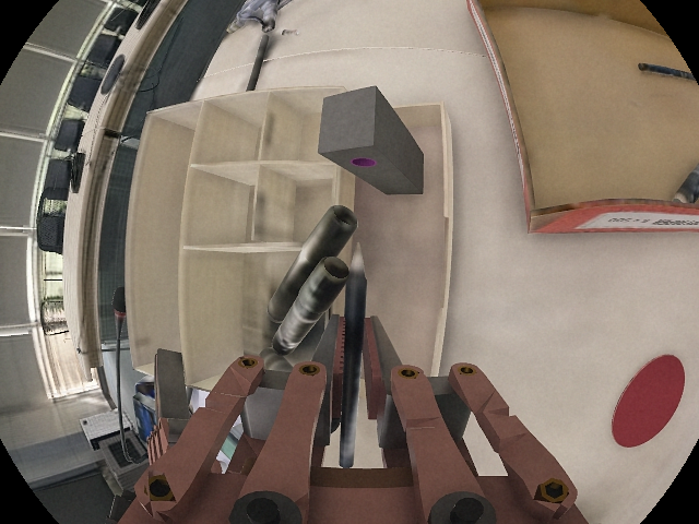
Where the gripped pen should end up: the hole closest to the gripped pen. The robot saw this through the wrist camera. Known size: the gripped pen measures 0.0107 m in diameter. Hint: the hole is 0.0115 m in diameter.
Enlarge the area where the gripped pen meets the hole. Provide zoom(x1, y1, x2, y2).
zoom(280, 130, 520, 370)
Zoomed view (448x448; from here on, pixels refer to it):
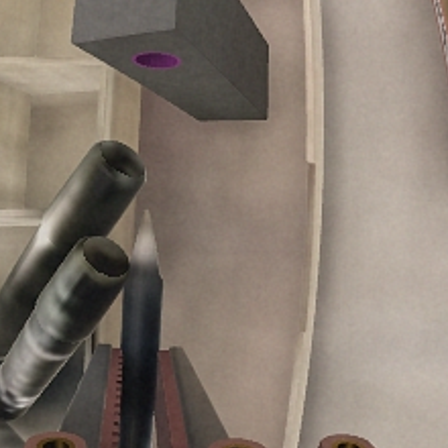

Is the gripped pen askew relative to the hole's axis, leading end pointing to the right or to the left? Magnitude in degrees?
Left, 0.9 deg
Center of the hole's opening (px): (156, 60)
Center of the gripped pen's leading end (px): (146, 209)
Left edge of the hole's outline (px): (134, 59)
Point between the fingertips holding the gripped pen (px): (139, 383)
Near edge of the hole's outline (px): (156, 53)
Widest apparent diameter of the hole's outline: 43 px
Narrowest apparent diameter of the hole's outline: 14 px
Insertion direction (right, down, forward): [0.06, -1.00, -0.03]
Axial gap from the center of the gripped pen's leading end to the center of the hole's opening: 40.2 mm
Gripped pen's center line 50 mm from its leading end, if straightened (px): (134, 392)
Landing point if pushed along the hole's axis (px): (155, 64)
